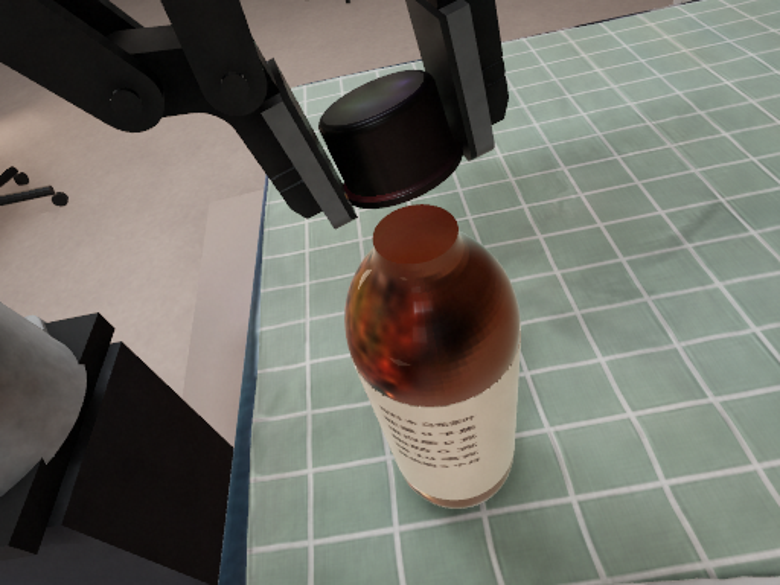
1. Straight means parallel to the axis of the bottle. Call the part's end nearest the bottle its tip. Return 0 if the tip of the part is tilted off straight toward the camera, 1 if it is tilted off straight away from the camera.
0

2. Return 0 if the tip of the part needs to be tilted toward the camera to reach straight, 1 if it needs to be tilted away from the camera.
1

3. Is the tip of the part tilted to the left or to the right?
The tip is tilted to the right.

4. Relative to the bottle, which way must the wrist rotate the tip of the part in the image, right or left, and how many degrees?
Left, 11 degrees
